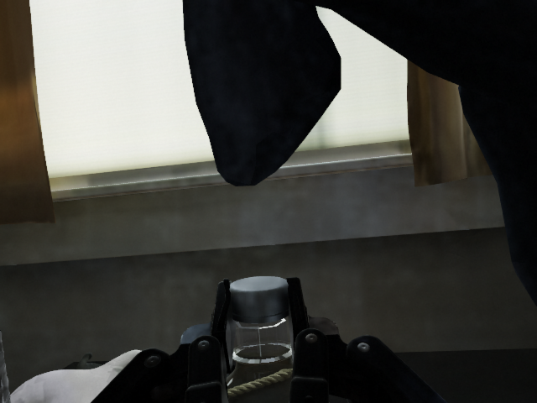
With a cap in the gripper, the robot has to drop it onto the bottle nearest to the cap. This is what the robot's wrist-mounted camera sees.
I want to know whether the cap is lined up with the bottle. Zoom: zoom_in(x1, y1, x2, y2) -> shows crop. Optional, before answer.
zoom_in(190, 250, 290, 350)
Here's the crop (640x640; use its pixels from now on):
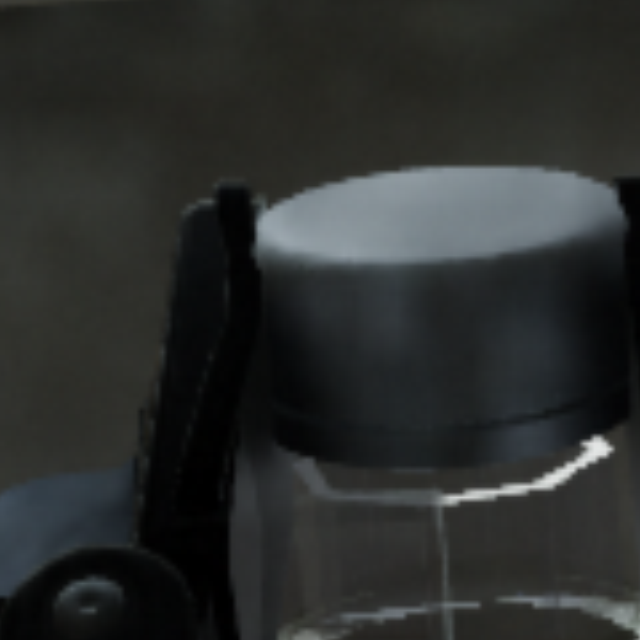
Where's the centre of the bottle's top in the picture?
(451, 456)
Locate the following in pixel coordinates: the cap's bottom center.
(451, 400)
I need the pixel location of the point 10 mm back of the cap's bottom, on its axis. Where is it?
(442, 265)
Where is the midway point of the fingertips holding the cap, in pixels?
(448, 287)
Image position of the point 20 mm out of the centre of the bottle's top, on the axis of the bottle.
(428, 176)
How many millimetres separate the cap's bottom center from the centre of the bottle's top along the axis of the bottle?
3.1 mm
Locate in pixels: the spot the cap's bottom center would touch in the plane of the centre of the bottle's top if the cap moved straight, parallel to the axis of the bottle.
(454, 443)
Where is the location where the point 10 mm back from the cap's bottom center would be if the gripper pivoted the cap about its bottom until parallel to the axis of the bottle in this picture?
(440, 263)
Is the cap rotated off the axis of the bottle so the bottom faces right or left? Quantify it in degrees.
Left, 1°
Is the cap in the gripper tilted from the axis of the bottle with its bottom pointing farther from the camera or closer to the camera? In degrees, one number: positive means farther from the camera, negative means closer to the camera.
4
